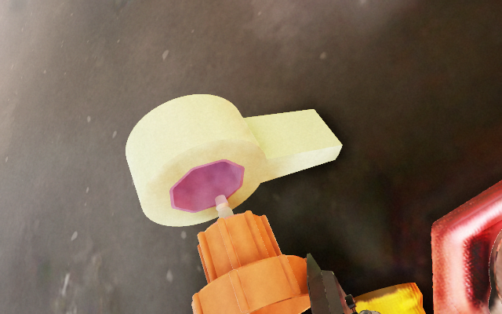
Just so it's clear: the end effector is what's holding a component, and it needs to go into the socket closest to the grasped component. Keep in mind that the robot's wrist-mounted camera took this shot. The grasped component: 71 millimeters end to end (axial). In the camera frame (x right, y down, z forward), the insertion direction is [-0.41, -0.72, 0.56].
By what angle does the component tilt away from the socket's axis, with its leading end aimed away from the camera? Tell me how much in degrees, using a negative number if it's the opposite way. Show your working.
If it were straight, the component would be seen about 59° from end-on
It's seen about 61° from end-on
Its rear end leans 61 - 59 = 2° away from the camera, so its leading end points towards the camera
Answer: -2
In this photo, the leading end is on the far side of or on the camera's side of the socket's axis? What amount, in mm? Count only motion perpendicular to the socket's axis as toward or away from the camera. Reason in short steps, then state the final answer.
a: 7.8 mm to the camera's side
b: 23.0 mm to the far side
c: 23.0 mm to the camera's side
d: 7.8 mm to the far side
Leading end at (219, 197), socket at (208, 187)
Gap along the axis ≈ 4.8 mm
Pushed straight in, it lands at (216, 191)
Its miss has a component of 7.2 px away from the camera
Scale that way ≈ 0.92 px/mm
Offset = 7.2 / 0.92 = 7.8 mm
Answer: d
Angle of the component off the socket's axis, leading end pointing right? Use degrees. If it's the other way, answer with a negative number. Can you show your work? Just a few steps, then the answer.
Leading end at (219, 197)
50 mm back along its center line: (248, 279)
If it were straight, that would be at (256, 274)
The difference has a component of 8.8 px left
At about 1.98 px/mm, that's 8.8 / 1.98 = 4.4 mm
Its rear end leans asin(4.4 / 50) = 5° that way, so its leading end points right
Answer: +5
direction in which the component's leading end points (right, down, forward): [-0.34, -0.77, 0.54]
